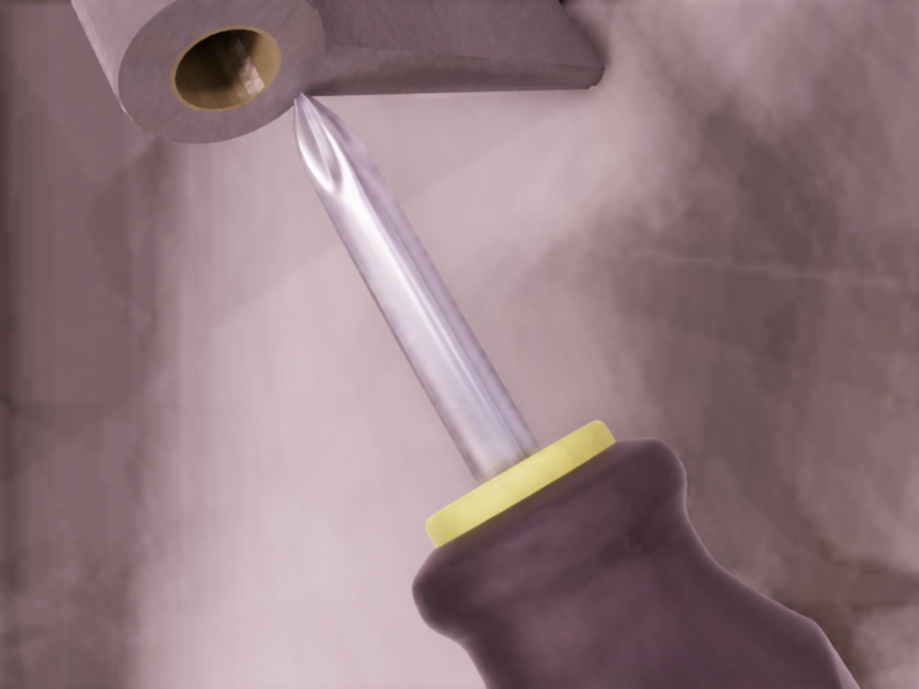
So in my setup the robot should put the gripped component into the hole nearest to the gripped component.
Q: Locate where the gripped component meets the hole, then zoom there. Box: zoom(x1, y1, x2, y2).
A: zoom(120, 0, 570, 450)
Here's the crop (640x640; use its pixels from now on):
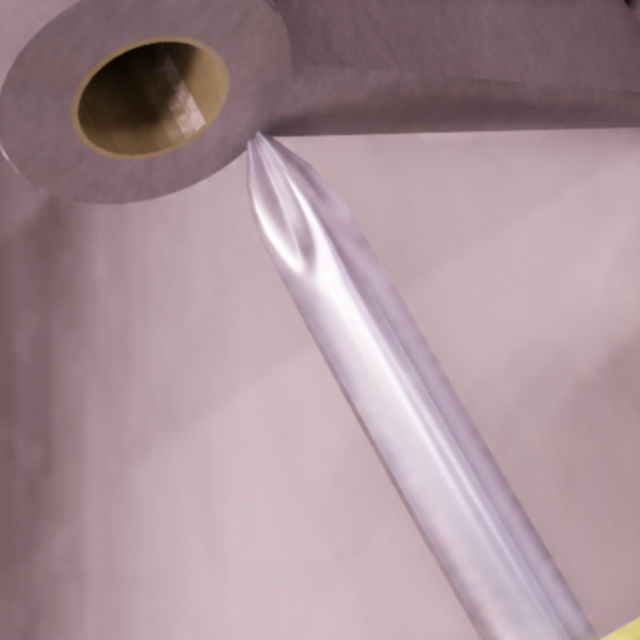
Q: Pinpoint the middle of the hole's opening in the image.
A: (152, 101)
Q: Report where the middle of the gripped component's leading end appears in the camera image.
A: (258, 139)
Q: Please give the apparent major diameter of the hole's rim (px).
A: 151 px
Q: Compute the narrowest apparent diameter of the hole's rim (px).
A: 105 px
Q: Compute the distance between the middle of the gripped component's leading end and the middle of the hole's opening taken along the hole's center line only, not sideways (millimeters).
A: 1 mm
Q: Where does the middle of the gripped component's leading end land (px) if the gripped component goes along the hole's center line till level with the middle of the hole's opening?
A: (253, 130)
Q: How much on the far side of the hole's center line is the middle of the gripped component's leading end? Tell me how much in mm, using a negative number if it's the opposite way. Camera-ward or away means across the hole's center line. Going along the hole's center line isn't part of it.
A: 7
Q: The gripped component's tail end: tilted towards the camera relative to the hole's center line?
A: No
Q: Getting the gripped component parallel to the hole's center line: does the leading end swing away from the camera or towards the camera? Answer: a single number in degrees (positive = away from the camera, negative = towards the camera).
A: 3
